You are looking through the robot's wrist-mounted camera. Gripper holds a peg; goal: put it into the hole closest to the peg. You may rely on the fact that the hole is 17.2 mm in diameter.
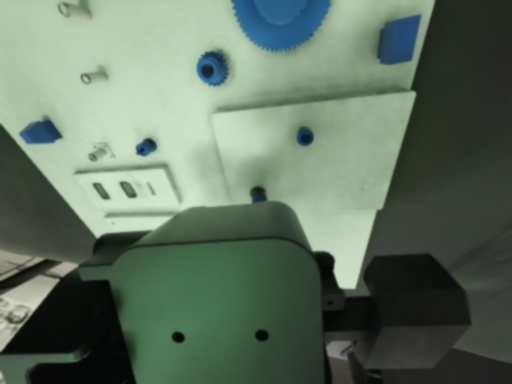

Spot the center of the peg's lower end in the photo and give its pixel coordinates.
[259, 198]

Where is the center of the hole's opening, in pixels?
[258, 193]

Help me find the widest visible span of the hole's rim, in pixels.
17 px

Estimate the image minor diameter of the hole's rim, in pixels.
14 px

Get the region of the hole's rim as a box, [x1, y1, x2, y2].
[249, 186, 266, 200]

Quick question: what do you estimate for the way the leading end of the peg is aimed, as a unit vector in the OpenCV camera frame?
[0.02, -0.64, 0.77]

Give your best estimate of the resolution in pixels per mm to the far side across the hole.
0.8

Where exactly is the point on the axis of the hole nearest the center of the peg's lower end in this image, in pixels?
[257, 195]

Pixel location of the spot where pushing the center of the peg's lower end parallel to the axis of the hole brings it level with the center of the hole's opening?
[259, 196]

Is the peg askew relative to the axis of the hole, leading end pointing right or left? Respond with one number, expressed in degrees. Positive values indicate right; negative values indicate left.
-7

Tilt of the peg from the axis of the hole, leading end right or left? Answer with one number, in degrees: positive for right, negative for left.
-7

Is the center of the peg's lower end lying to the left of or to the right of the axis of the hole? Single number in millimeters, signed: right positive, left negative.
2.3

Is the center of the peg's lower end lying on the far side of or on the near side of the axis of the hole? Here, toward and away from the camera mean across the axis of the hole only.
Far side

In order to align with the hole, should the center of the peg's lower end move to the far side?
No

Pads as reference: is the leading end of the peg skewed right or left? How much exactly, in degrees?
Can't tell exactly from this view: somewhere between 15 deg left and 42 deg right. A closer look or another angle would help.
